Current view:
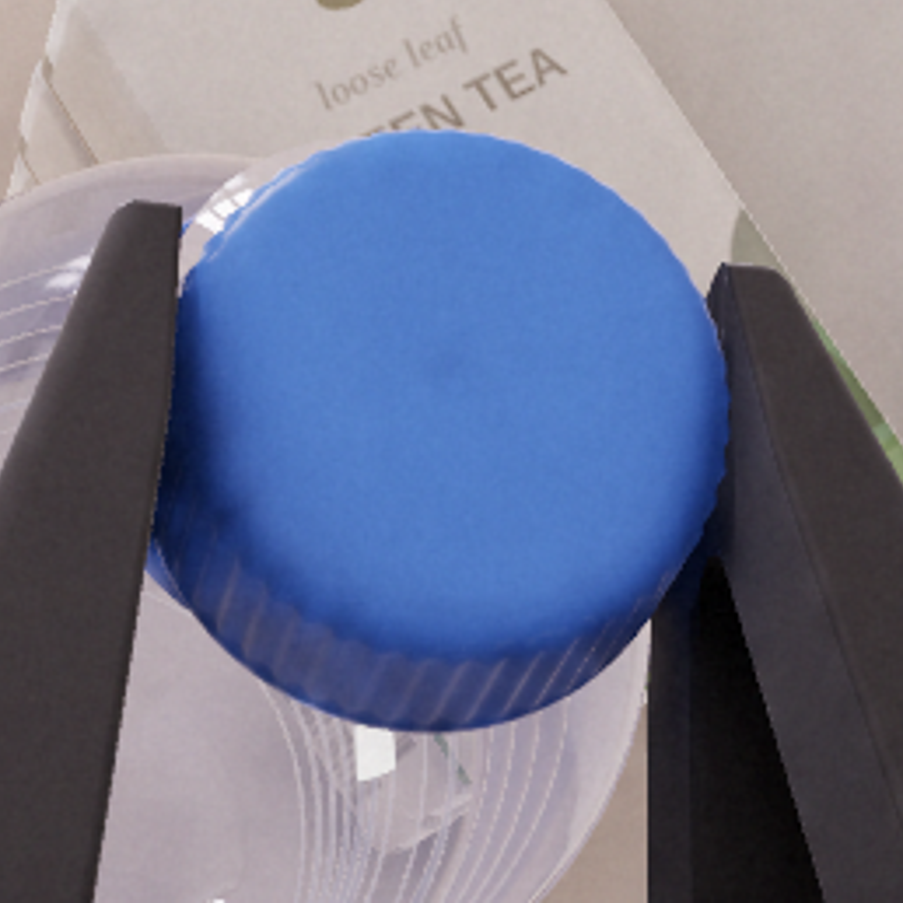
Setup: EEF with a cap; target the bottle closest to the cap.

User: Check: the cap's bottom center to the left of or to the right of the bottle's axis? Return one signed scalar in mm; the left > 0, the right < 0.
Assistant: -0.4

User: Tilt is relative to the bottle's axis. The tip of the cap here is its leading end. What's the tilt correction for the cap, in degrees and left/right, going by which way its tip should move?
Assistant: 5° left

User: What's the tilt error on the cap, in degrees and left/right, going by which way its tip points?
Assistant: 5° right

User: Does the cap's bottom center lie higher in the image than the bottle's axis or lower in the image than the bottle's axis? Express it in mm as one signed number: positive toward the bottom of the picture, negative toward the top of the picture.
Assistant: 9.0

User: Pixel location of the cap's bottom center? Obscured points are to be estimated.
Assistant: (414, 464)

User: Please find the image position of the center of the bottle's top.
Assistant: (380, 343)

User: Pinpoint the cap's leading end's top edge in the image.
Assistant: (409, 215)

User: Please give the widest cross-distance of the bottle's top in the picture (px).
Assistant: 450

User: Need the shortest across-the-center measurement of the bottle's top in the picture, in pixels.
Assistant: 407

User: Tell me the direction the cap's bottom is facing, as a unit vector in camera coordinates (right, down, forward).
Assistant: [-0.12, 0.41, 0.91]

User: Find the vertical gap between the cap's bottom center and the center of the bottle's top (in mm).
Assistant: 5.8

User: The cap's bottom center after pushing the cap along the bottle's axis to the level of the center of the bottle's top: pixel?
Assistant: (389, 494)

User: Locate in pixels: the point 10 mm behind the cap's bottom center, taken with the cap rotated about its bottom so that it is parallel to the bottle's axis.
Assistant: (463, 406)
